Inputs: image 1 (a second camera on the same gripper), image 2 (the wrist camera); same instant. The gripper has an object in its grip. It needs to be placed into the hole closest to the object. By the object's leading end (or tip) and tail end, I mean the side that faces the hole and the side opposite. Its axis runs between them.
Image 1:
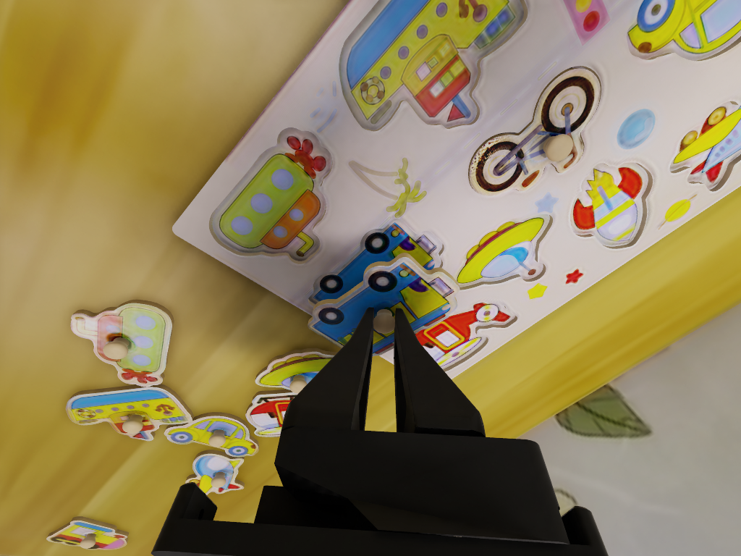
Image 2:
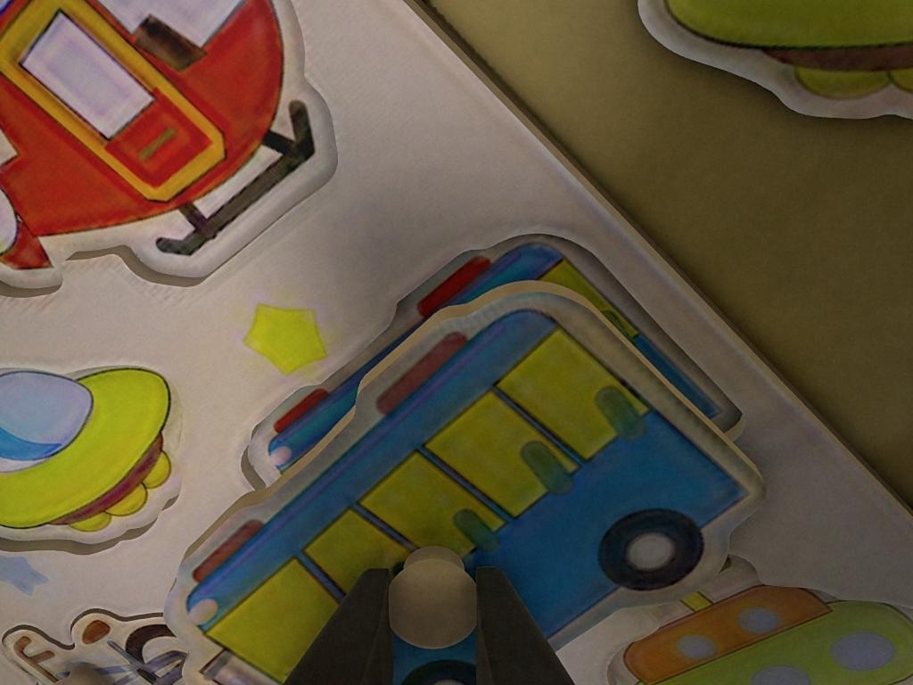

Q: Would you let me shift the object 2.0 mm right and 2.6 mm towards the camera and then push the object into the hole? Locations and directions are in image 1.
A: No. Swing the object's tail end 11.3° right and 4.2° towards the camera, pivoting on its leading end. Then make that move, and guide it straight in.
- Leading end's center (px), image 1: (383, 308)
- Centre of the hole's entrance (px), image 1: (379, 278)
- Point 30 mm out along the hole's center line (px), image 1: (388, 311)
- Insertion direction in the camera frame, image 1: [-0.13, -0.56, 0.82]
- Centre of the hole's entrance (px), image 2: (458, 462)
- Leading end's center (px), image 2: (438, 560)
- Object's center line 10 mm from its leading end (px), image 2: (436, 614)
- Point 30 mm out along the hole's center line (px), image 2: (419, 611)
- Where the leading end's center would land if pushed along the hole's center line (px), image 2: (466, 448)
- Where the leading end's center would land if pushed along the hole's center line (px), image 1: (376, 282)
